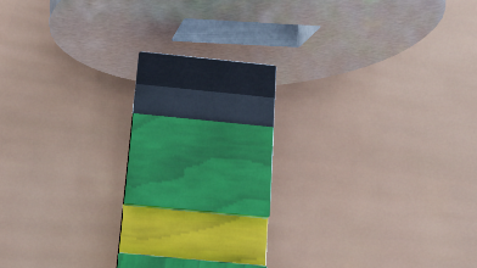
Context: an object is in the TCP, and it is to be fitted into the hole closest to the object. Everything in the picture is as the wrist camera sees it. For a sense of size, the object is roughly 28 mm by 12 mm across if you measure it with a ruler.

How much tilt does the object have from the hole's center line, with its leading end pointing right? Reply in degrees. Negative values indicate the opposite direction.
6.2
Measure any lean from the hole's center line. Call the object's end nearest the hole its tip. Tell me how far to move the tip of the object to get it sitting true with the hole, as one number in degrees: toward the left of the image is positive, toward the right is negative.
6.2°
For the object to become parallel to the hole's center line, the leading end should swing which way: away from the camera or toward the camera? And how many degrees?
Toward, 0.7°
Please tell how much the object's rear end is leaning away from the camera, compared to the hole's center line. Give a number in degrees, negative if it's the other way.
-0.7
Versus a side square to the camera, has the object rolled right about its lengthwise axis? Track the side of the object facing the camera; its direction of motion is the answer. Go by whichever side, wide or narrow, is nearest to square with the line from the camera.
Yes
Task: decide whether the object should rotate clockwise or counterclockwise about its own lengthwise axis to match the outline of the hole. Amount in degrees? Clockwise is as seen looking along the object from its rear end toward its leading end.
Clockwise, 7.9°
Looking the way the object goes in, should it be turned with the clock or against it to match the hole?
With it
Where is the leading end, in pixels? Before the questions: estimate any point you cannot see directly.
(205, 66)
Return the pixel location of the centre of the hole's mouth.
(244, 33)
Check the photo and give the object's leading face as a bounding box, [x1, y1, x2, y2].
[137, 50, 277, 82]
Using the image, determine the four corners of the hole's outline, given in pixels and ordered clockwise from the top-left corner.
(184, 18), (321, 26), (299, 47), (170, 40)
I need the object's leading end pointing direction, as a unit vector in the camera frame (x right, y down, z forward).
[0.08, -0.94, 0.33]
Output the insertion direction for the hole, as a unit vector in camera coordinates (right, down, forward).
[-0.03, -0.94, 0.33]
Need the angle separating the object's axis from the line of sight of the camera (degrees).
71.4°
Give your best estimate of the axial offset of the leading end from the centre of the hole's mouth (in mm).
7 mm
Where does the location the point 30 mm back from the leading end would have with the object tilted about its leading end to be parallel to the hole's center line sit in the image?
(210, 212)
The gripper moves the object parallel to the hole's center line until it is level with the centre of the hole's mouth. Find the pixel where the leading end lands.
(203, 34)
